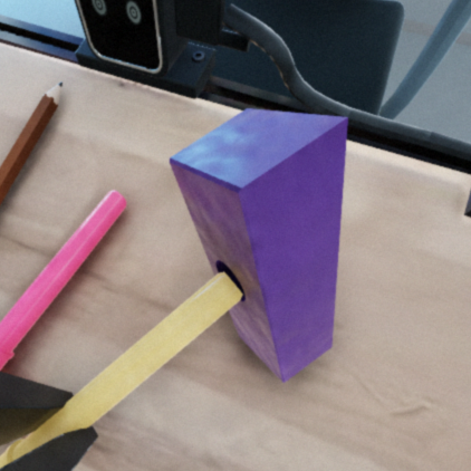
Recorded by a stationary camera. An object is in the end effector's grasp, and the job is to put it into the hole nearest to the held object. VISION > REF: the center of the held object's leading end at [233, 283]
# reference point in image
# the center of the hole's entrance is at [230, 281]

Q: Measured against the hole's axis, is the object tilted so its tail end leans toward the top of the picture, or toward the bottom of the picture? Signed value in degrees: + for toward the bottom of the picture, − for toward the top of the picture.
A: 5

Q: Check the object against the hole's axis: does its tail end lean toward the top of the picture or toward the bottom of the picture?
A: down

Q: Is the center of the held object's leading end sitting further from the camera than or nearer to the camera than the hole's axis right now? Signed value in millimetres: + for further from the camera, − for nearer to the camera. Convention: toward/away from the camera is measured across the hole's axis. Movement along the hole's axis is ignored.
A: -6

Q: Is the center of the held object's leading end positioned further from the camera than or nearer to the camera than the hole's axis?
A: nearer

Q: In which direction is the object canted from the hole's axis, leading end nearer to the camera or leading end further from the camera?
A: nearer

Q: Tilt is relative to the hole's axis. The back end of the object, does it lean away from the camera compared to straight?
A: Yes
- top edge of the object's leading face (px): [222, 269]
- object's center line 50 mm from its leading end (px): [100, 395]
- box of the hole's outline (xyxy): [215, 260, 245, 301]
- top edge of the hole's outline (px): [216, 260]
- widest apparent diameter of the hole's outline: 49 px
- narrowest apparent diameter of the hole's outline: 13 px
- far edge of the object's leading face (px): [232, 283]
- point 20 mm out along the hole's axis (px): [172, 321]
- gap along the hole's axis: 1 mm
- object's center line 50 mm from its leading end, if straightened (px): [69, 397]
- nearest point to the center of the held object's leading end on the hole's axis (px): [226, 284]
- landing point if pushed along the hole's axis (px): [237, 280]
